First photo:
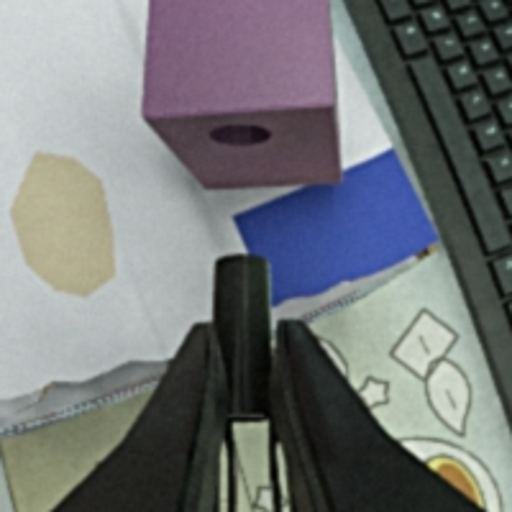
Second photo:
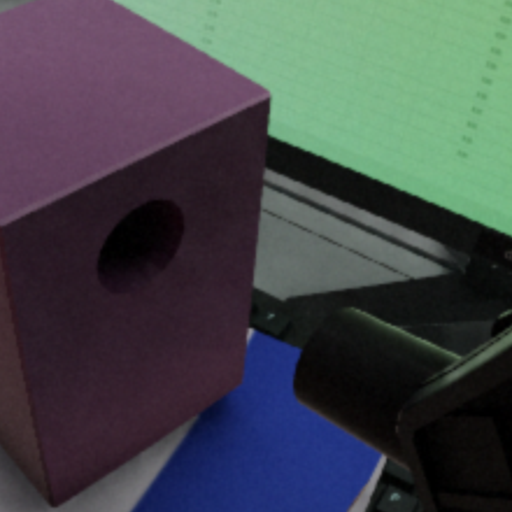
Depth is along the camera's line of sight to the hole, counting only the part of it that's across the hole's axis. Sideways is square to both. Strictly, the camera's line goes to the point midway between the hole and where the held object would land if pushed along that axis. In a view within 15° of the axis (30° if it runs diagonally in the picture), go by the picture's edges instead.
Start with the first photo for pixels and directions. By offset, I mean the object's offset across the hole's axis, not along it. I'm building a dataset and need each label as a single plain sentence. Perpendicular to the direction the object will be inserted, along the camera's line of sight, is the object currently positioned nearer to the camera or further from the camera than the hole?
It is positioned nearer to the camera.
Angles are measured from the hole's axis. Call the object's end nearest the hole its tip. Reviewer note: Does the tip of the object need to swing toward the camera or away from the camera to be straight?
The tip needs to swing 12° toward the camera.
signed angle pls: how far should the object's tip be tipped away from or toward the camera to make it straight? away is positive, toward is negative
-12°
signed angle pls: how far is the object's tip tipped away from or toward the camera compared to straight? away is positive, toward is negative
+12°
